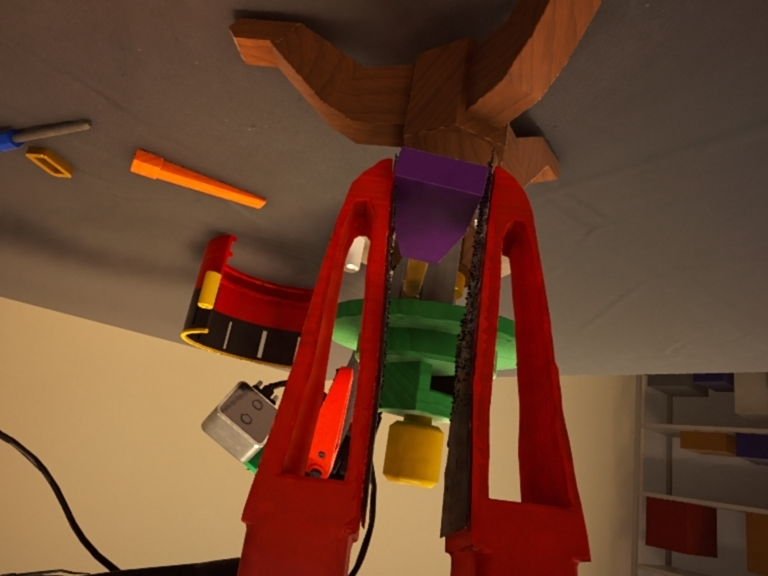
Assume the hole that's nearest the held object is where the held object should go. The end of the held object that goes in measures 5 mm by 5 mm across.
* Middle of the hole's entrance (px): (411, 291)
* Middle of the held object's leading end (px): (411, 288)
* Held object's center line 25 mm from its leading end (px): (418, 261)
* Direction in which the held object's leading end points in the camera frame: [-0.02, 0.28, 0.96]
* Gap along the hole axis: 4 mm
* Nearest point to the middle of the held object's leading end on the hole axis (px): (410, 288)
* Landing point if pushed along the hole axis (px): (411, 292)
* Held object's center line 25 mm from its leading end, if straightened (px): (409, 258)
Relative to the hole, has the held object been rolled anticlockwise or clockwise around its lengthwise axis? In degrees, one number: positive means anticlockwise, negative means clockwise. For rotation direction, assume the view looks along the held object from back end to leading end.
-5
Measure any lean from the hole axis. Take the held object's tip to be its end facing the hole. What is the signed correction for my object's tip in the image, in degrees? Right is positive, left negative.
5°
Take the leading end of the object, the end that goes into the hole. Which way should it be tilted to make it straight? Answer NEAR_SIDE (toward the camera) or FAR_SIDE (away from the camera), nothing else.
NEAR_SIDE
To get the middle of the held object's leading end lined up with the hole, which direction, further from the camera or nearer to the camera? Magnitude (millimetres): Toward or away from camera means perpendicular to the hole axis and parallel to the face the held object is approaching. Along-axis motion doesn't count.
0 mm
